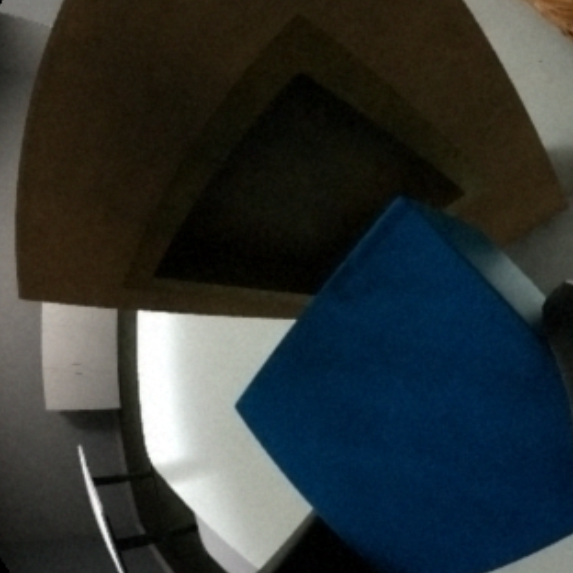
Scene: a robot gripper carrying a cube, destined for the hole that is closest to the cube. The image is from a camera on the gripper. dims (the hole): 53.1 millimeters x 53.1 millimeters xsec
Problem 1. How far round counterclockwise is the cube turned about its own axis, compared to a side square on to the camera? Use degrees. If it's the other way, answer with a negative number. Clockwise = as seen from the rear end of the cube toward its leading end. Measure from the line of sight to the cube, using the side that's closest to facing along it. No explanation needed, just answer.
26
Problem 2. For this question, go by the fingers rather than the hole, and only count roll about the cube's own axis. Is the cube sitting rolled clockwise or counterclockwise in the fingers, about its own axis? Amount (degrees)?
1° clockwise
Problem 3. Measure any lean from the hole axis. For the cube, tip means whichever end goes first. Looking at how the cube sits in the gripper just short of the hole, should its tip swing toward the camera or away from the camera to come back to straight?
Its tip should swing 3° away from the camera.
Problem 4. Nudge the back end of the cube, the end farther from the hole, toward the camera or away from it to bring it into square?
Toward the camera
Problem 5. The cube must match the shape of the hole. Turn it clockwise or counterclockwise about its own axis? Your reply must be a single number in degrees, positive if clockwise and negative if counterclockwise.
-3
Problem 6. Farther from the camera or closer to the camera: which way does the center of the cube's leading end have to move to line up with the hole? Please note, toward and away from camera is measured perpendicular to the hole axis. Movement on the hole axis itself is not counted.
Closer
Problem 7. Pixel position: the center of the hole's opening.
(312, 227)
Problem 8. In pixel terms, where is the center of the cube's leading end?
(370, 304)
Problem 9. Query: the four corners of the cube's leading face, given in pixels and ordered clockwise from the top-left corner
(399, 191), (478, 227), (360, 349), (231, 406)
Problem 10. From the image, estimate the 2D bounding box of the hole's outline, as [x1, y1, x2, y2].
[152, 70, 466, 296]
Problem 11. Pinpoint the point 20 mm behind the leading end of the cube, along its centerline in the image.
(435, 378)
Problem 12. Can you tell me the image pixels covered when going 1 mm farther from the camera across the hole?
2.6
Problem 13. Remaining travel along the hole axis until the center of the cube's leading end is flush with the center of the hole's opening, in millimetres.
18.4 mm
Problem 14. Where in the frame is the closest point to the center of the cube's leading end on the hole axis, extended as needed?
(337, 305)
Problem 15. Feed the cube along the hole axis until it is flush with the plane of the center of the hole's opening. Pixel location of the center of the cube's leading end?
(344, 232)
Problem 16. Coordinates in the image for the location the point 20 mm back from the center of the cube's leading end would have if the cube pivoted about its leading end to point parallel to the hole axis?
(406, 395)
